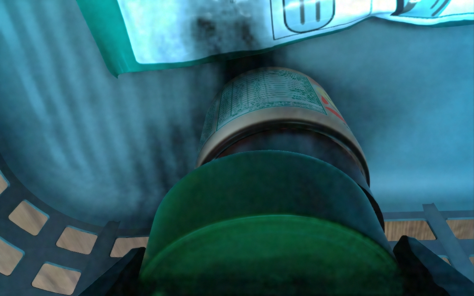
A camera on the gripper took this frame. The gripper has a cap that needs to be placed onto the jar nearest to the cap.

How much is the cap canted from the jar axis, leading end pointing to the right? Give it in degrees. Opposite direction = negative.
0

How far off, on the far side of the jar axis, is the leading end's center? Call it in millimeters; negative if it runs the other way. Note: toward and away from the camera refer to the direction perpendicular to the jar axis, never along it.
-4.5

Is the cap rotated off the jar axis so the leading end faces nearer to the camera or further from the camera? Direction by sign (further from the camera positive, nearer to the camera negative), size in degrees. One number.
1
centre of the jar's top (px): [289, 244]
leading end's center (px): [263, 244]
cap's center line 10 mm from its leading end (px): [265, 271]
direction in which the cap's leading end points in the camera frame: [0.00, -0.51, 0.86]
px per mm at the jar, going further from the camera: 2.2
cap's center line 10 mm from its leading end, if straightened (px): [265, 271]
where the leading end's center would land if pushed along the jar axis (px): [262, 236]
